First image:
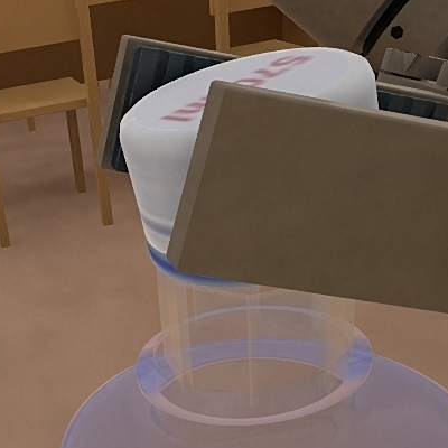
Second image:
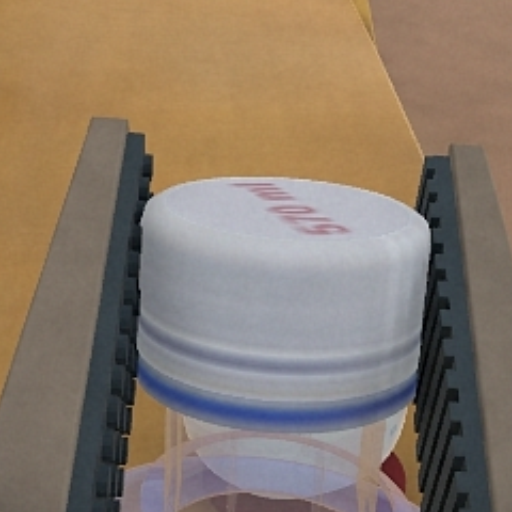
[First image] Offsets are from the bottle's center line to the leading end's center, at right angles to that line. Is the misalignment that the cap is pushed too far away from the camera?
Yes
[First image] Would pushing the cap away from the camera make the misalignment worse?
Yes
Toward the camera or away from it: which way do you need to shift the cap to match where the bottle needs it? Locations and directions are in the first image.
Toward
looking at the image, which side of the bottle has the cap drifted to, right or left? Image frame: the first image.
right
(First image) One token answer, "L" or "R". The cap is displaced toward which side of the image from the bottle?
R
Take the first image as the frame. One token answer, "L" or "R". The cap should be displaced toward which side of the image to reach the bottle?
L
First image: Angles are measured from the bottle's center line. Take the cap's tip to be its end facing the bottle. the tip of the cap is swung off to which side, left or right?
right
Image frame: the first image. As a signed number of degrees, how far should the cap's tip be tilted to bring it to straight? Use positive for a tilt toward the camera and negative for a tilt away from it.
+3.0°
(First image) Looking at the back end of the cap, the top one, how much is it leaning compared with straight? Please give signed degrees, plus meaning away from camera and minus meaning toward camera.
-3.0°
